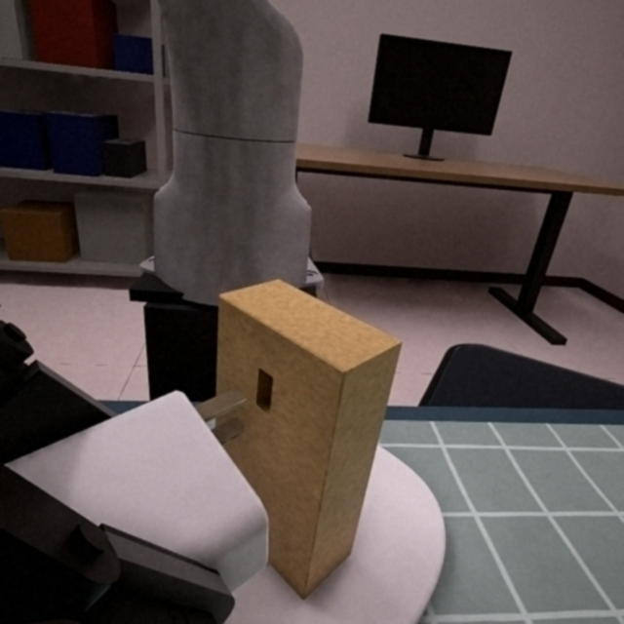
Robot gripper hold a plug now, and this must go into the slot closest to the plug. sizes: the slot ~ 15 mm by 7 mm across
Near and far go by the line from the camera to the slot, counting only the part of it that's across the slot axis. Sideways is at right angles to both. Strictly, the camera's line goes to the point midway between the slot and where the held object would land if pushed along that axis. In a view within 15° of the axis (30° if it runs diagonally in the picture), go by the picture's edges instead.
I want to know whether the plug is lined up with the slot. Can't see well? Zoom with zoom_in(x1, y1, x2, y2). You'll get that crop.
zoom_in(90, 250, 360, 520)
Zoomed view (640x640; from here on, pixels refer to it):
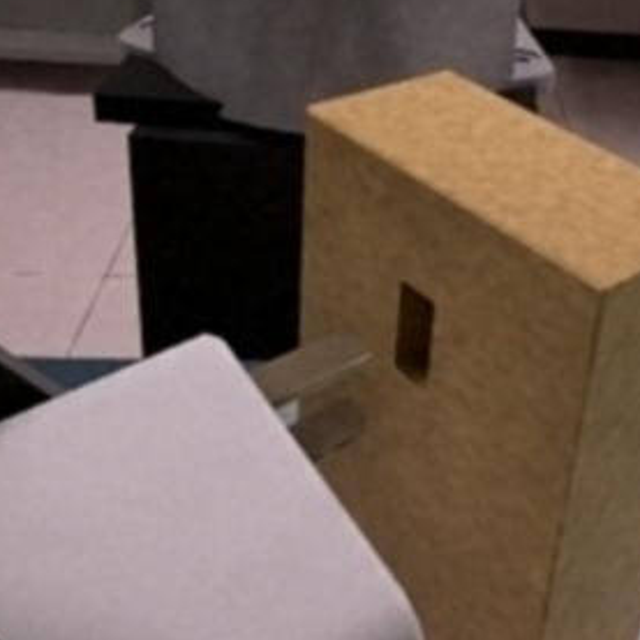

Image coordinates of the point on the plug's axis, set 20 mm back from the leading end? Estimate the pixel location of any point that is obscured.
[211, 454]

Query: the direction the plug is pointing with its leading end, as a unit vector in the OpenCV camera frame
[0.79, -0.31, 0.53]

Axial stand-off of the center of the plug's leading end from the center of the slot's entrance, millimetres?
13 mm

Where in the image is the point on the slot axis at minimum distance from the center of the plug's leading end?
[336, 372]

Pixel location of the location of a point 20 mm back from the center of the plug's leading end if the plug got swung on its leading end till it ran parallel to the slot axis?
[220, 448]

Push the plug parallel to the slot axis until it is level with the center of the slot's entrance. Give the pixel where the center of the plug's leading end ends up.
[440, 340]

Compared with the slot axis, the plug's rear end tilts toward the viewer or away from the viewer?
away

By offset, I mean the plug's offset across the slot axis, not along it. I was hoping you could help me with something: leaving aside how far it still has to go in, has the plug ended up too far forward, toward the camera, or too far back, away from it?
forward

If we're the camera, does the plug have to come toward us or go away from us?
away from us

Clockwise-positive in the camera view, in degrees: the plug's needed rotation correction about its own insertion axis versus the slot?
-5°
